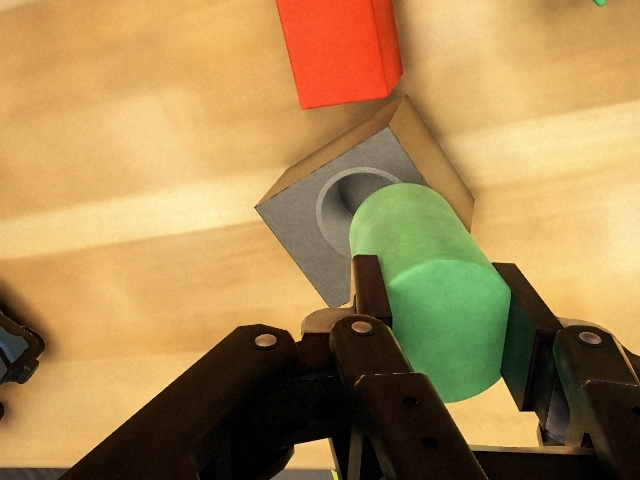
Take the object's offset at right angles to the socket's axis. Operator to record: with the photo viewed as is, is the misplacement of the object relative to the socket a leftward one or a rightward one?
Rightward

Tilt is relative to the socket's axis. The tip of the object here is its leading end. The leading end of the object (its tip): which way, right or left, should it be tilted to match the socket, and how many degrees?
Right, 12°

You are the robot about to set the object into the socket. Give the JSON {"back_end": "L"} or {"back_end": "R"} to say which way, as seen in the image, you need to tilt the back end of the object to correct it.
{"back_end": "L"}

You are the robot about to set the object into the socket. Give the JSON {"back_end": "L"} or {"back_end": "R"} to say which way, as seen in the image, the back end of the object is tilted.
{"back_end": "R"}

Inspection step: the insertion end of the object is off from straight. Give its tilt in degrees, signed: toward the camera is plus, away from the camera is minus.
-13°

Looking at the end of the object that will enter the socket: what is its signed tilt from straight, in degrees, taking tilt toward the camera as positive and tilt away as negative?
-13°

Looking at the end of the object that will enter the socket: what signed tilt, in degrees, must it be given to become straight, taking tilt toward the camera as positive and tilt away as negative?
13°

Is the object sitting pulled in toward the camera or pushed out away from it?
Pulled in toward the camera, 16.2 mm.

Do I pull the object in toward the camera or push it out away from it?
Push it out away from the camera, 16.2 mm.
